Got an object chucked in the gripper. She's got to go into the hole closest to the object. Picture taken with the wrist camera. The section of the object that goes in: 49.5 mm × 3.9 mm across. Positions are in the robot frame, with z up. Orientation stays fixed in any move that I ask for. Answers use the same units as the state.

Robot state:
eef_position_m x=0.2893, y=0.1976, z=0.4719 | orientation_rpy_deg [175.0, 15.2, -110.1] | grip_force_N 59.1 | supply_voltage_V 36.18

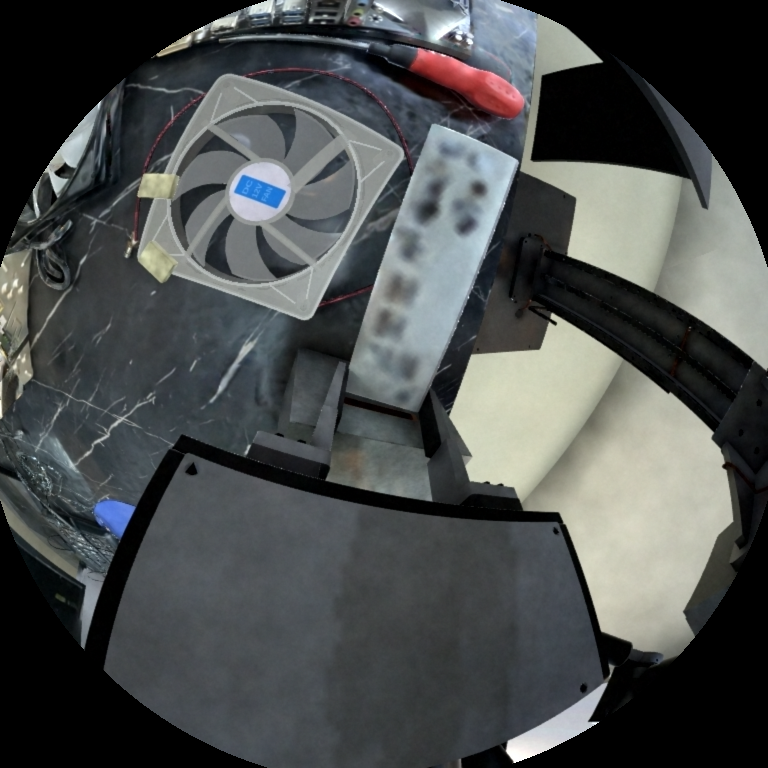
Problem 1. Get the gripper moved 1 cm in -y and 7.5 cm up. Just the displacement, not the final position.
x=0.0000, y=-0.0100, z=0.0750
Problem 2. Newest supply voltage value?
36.18 V
